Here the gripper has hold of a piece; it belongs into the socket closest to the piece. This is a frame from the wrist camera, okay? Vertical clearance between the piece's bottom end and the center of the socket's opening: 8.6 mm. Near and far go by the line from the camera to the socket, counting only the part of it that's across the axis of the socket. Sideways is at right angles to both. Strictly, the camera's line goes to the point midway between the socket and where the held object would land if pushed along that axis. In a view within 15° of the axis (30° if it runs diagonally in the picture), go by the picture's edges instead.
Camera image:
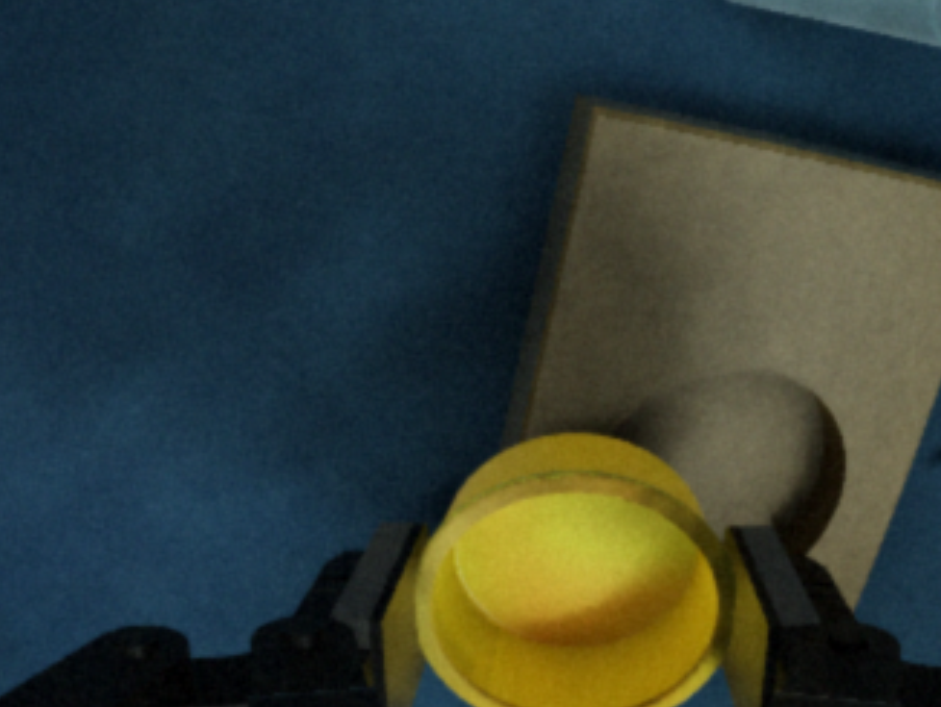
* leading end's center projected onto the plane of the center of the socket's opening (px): (566, 519)
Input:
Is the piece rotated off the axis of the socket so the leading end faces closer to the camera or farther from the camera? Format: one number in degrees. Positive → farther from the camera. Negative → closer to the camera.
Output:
5
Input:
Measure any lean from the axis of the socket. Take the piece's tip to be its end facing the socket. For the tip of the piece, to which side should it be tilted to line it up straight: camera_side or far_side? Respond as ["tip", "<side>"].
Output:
["tip", "camera_side"]
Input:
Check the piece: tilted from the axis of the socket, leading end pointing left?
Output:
no
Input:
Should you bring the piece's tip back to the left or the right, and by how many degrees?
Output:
The left, 9°
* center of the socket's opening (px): (720, 493)
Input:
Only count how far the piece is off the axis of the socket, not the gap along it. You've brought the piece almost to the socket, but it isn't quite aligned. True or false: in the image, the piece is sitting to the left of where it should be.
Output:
True
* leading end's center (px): (575, 546)
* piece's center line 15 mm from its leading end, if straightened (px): (593, 602)
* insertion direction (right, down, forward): [-0.14, -0.32, 0.94]
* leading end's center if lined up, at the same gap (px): (736, 519)
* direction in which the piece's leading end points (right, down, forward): [0.04, -0.32, 0.95]
